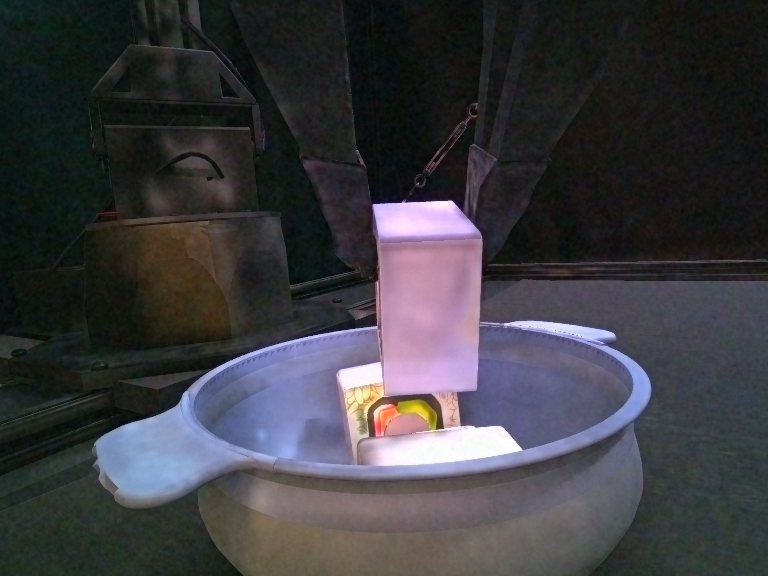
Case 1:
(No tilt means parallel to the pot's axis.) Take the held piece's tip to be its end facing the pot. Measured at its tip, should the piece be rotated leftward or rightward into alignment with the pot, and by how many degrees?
Rightward, 3.0°

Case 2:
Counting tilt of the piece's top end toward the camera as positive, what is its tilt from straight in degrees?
13.2°

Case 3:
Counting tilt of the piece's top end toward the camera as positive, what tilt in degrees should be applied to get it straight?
-13.2°

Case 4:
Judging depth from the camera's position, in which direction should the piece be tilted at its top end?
Away from the camera's position

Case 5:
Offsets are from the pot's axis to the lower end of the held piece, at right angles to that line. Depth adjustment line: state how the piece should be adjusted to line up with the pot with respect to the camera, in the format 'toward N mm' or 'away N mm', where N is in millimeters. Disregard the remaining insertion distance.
away 5.5 mm

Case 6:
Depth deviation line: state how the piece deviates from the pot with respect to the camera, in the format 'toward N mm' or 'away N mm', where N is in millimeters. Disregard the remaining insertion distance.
toward 5.5 mm

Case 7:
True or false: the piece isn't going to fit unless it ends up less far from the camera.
False

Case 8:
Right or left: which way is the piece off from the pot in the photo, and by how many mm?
Right, 3.7 mm

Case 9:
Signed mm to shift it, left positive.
3.7 mm

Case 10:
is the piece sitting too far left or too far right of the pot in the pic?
too far right
